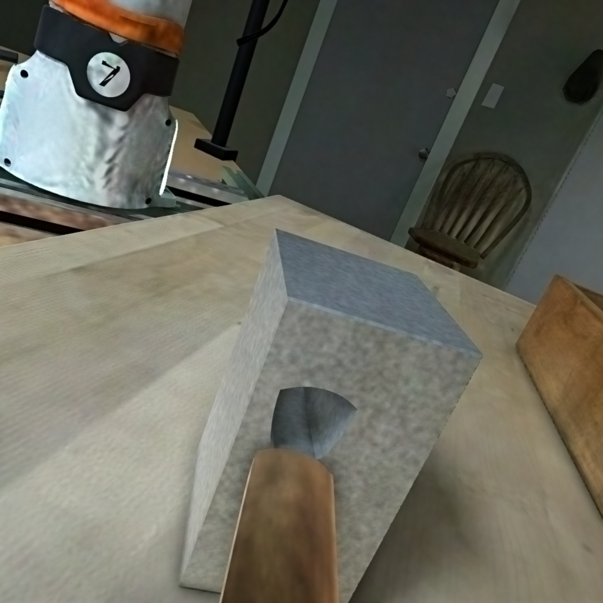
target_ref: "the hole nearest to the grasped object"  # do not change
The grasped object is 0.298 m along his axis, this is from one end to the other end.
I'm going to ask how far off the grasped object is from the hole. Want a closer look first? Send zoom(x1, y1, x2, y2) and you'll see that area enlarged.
zoom(220, 313, 510, 603)
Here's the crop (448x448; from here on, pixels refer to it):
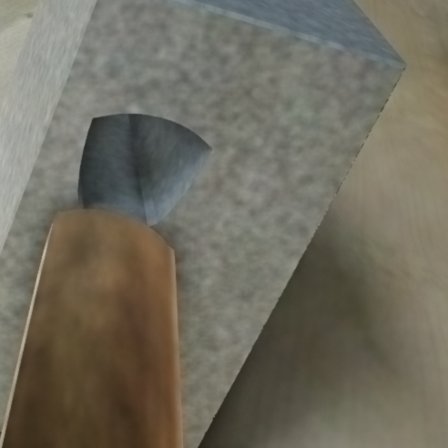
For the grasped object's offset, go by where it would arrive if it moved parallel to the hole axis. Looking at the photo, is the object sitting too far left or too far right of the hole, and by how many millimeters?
Too far left, 5 mm
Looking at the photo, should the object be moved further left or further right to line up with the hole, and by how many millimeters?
Further right, 5 mm
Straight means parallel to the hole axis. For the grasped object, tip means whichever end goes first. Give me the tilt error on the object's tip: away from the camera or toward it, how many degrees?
Away from the camera, 2°
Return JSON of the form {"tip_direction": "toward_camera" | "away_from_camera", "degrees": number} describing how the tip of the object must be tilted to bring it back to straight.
{"tip_direction": "toward_camera", "degrees": 2}
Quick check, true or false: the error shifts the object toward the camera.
False
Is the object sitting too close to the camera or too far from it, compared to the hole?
Too far
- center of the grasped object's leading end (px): [99, 262]
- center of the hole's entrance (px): [137, 170]
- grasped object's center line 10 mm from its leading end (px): [91, 338]
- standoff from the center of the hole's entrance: 12 mm
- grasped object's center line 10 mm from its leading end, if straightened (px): [106, 339]
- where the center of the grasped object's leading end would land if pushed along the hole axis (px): [93, 190]
